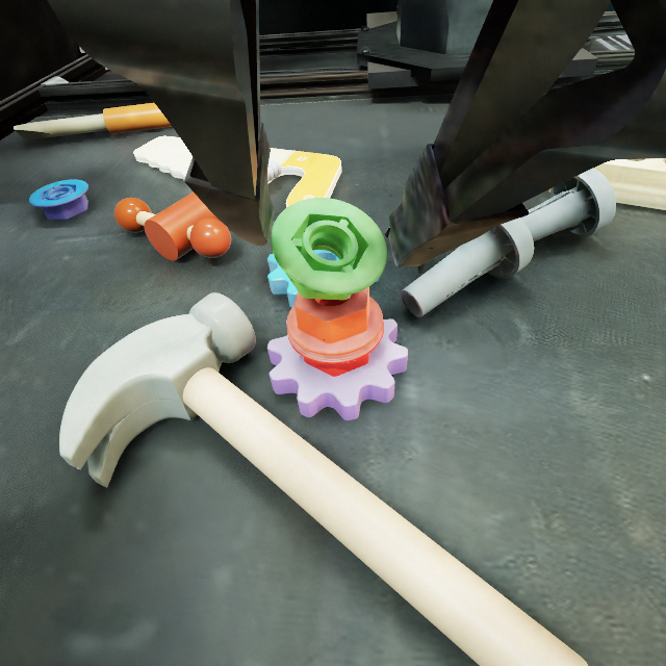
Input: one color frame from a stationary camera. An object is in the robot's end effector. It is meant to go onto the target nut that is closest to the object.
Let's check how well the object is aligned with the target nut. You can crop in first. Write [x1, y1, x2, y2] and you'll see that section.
[240, 170, 420, 350]
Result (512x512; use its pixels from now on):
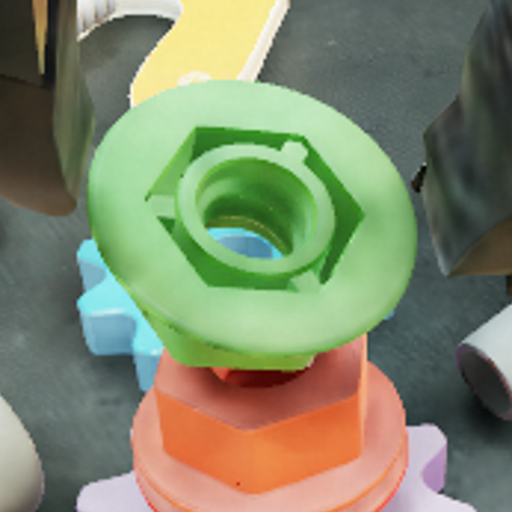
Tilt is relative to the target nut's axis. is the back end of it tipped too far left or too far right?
right
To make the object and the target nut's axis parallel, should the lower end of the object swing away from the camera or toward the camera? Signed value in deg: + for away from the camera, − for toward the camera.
-20
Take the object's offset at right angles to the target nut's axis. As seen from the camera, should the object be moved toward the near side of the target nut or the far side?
far
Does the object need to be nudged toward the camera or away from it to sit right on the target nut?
Away from it
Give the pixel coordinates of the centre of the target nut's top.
[262, 350]
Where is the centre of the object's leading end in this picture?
[234, 275]
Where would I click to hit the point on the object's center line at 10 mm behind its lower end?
[252, 220]
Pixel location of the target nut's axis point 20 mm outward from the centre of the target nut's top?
[249, 207]
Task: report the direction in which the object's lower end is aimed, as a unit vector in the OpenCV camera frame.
[-0.21, 0.44, 0.87]
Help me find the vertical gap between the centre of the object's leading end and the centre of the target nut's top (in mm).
12.6 mm
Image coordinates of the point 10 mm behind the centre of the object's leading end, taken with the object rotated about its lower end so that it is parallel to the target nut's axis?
[226, 198]
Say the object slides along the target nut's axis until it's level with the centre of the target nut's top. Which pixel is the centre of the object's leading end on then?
[243, 362]
